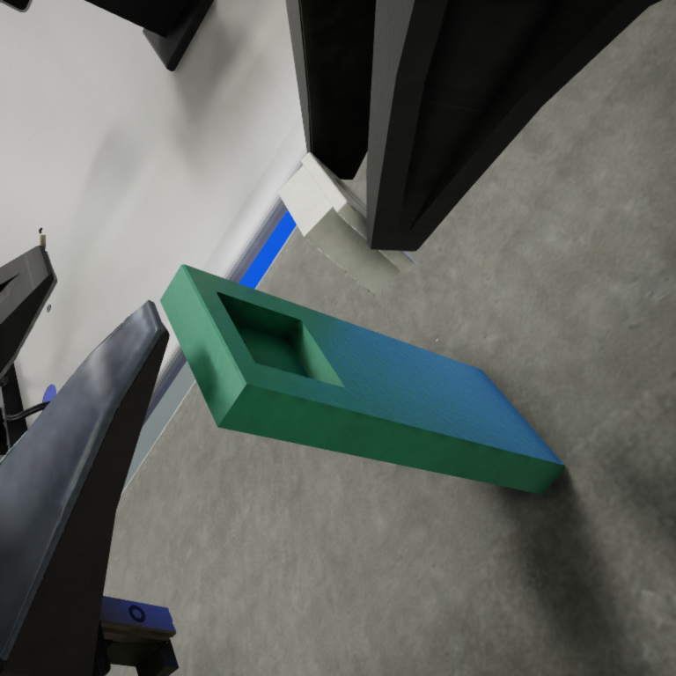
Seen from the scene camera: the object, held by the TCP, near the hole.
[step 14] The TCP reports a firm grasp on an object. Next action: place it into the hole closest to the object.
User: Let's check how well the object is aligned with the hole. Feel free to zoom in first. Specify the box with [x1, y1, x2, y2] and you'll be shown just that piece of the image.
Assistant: [100, 220, 390, 510]
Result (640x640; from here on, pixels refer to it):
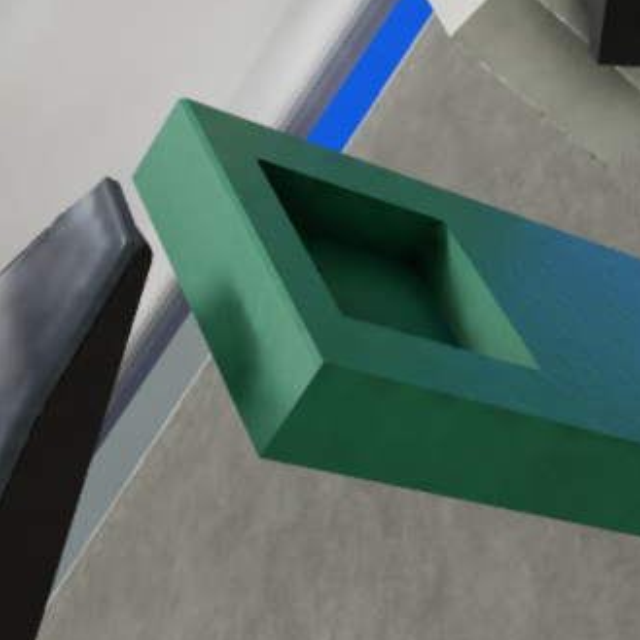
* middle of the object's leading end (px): (497,52)
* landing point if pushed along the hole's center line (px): (367,247)
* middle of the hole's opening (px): (397,263)
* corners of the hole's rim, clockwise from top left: (255,157), (443,221), (542,371), (342,315)
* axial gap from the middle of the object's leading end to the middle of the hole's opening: 24 mm
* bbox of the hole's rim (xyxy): [255, 157, 542, 371]

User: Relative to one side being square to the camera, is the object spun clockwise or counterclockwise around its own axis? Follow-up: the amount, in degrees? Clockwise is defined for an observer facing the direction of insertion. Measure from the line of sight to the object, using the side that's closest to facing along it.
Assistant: counterclockwise, 29°

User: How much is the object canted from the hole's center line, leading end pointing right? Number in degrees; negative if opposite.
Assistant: -10

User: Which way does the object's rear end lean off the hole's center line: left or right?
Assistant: right
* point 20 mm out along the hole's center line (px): (504,105)
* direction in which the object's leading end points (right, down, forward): [-0.69, 0.69, 0.21]

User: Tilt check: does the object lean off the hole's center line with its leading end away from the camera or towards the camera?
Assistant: towards

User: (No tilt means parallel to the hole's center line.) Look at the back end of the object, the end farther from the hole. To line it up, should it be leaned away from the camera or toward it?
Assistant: Toward it

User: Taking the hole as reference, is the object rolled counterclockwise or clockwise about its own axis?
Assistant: clockwise
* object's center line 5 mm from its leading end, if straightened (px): (525,9)
